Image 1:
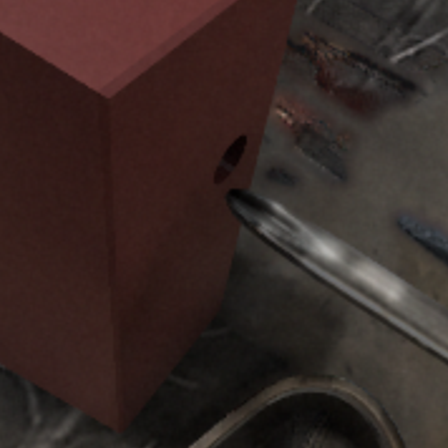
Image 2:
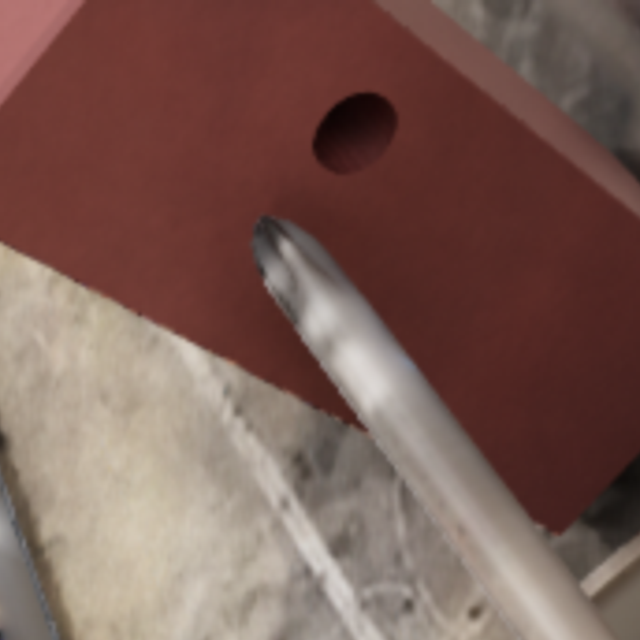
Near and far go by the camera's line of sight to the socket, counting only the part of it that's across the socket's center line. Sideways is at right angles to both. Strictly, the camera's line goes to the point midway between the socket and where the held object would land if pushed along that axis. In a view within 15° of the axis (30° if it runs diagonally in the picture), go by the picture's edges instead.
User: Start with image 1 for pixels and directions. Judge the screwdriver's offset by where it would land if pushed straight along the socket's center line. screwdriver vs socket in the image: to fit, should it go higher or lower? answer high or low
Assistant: high

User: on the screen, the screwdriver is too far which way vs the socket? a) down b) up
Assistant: a

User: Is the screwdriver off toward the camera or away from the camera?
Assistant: toward the camera

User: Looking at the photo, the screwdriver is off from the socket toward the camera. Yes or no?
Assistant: Yes

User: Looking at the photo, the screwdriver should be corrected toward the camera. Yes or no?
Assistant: No

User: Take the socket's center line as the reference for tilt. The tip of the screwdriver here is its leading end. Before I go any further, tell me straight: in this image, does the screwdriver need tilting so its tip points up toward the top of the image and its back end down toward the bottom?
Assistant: No

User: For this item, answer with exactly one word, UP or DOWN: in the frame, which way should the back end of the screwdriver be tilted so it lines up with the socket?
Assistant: UP
